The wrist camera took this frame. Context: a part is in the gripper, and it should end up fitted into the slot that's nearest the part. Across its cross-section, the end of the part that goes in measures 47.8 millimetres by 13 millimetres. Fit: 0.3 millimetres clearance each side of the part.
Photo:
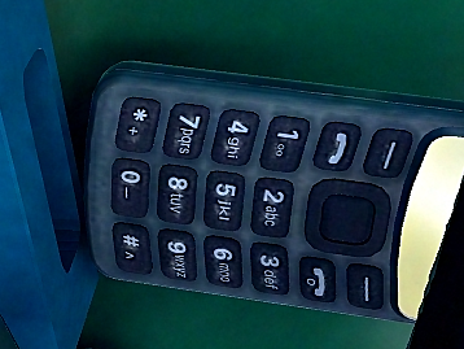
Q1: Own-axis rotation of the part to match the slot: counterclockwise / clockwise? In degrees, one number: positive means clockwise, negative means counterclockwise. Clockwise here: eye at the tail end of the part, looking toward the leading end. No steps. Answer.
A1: -7

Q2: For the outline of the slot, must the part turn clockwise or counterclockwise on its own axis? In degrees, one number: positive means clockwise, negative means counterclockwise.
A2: -7

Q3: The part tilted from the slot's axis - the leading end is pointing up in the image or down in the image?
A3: up

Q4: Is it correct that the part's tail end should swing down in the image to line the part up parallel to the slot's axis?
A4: no

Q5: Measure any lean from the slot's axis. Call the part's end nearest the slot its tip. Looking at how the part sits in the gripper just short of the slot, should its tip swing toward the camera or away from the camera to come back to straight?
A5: Its tip should swing 5° away from the camera.

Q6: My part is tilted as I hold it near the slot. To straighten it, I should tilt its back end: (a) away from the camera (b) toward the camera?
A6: b

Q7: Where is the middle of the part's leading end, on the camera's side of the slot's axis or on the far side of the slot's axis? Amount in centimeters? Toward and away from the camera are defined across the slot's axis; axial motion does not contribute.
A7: 1.16 cm to the far side

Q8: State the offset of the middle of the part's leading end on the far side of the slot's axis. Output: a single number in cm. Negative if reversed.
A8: 1.16

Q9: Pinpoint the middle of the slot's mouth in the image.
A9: [54, 163]

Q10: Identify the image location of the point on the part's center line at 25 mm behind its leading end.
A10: [207, 182]

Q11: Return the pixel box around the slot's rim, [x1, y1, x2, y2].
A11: [23, 49, 79, 270]

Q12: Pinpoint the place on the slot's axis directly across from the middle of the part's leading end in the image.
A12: [70, 163]

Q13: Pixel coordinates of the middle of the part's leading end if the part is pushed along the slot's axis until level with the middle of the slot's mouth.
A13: [72, 166]

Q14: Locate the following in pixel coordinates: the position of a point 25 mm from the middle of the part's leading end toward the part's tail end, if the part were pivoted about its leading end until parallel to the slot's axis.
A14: [207, 168]
